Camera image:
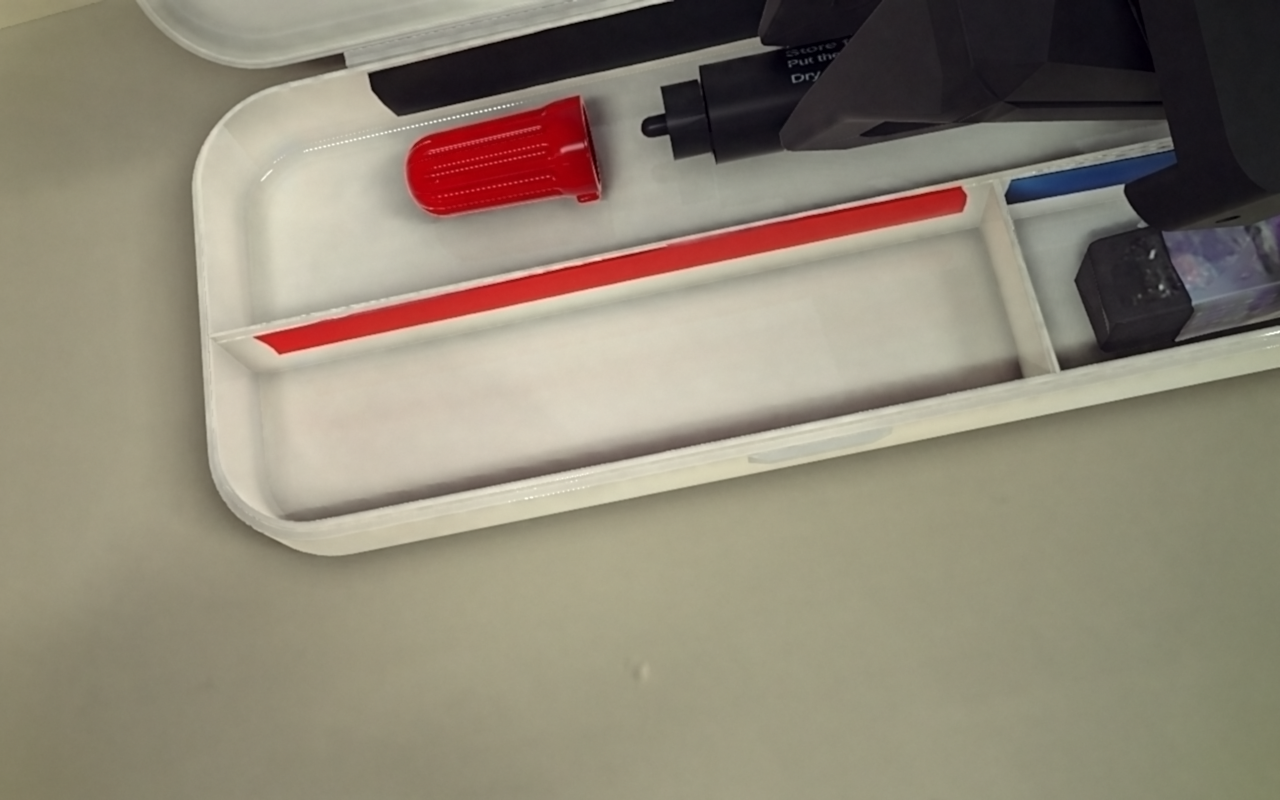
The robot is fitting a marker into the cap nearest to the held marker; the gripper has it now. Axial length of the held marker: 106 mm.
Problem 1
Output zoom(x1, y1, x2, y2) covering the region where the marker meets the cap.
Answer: zoom(510, 0, 850, 340)
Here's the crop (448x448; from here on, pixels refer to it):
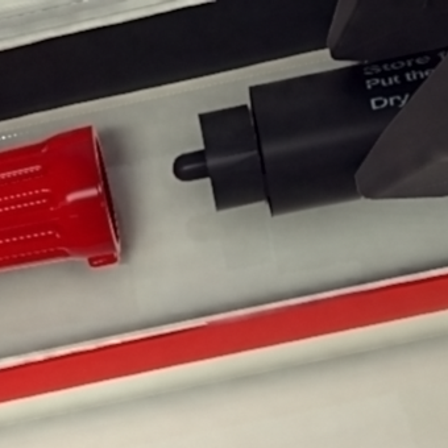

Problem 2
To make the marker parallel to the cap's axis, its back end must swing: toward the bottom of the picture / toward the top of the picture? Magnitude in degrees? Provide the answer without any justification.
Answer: 0°

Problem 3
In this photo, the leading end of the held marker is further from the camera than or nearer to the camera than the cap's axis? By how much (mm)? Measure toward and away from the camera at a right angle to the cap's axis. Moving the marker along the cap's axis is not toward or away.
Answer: Hard to tell from this view: probably between 4.0 mm nearer and 10.0 mm further. I'd look again from closer, or from another side.

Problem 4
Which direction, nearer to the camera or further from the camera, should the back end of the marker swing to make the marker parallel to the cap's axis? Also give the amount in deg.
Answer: 0°

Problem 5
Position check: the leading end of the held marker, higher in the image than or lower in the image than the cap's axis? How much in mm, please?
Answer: higher, 0.9 mm

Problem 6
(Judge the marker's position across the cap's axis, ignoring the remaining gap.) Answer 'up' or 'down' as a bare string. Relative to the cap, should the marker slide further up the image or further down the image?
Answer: down
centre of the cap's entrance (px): [107, 190]
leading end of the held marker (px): [171, 170]
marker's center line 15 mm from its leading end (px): [278, 149]
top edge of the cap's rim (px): [95, 135]
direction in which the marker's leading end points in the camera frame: [-0.98, 0.18, 0.06]
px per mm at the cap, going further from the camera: 0.4

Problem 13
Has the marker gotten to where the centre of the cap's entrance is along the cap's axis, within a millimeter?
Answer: no
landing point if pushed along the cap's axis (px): [106, 184]
